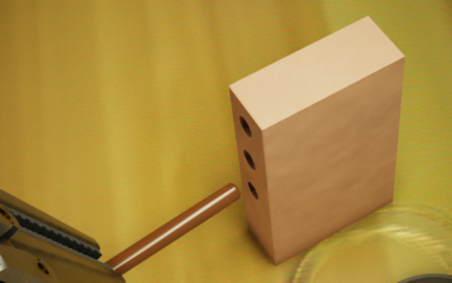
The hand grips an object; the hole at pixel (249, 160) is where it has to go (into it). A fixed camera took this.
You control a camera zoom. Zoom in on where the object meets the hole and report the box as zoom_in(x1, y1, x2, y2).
zoom_in(170, 110, 300, 240)
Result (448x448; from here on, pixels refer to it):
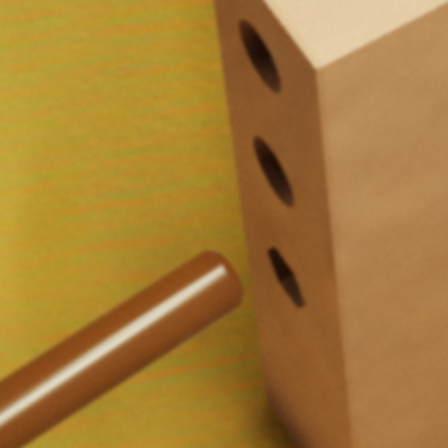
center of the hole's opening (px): [273, 172]
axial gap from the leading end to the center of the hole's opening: 8.4 mm
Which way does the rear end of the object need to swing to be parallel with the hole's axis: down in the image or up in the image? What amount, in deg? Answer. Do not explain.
up, 5 deg
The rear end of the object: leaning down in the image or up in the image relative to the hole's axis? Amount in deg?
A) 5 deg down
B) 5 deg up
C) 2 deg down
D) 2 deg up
A
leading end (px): [228, 273]
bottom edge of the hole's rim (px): [292, 207]
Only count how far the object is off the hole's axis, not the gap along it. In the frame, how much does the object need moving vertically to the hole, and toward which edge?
6.6 mm, toward the top edge
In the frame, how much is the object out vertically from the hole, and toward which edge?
6.6 mm, toward the bottom edge
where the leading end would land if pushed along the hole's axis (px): [302, 234]
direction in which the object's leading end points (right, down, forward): [0.81, -0.51, 0.29]
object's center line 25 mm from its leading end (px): [13, 412]
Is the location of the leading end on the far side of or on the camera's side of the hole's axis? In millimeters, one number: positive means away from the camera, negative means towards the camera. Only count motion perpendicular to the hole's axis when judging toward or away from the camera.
1.2
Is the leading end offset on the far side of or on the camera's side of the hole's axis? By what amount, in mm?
far side, 1.2 mm
